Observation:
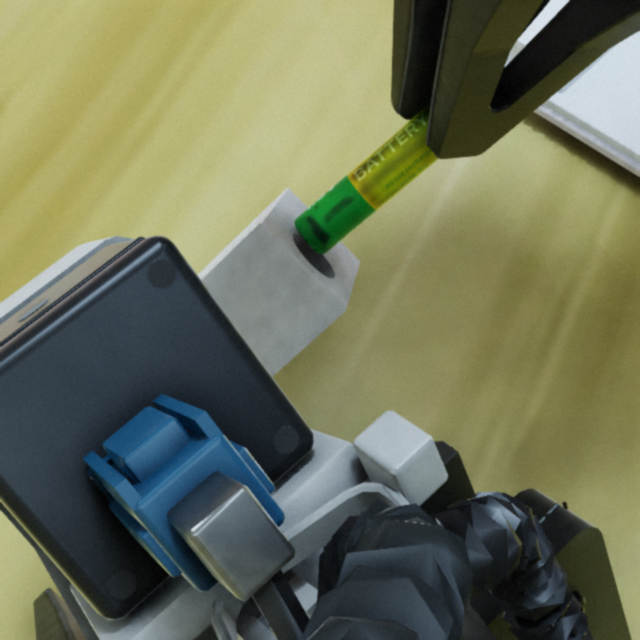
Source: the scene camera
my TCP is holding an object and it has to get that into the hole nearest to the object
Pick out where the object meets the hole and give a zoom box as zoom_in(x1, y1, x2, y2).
zoom_in(260, 80, 480, 300)
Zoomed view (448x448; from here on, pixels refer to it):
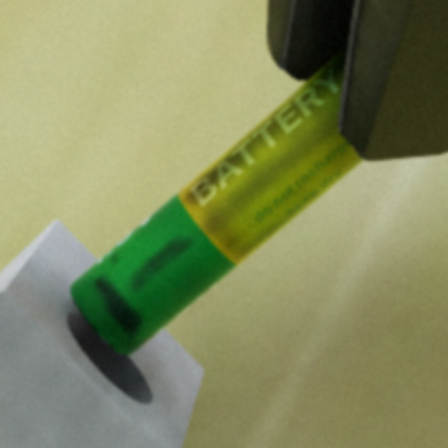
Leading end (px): [97, 322]
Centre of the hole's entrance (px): [110, 358]
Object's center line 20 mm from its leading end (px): [235, 204]
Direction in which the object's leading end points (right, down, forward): [-0.75, 0.62, 0.24]
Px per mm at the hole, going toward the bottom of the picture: 9.2
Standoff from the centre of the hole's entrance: 0.6 mm
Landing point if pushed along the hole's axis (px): [94, 326]

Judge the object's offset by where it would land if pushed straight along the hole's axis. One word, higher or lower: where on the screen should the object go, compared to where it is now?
lower

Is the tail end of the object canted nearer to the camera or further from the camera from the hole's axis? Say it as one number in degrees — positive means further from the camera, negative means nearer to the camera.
3

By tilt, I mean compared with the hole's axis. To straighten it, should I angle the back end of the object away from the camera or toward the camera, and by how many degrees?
Toward the camera, 3 degrees

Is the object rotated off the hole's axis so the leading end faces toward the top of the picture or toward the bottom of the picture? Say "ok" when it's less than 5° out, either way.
ok

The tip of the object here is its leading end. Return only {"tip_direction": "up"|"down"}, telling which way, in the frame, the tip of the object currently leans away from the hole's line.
{"tip_direction": "up"}

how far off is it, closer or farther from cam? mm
farther, 4.4 mm

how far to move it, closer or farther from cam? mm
closer, 4.4 mm
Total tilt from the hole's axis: 4°
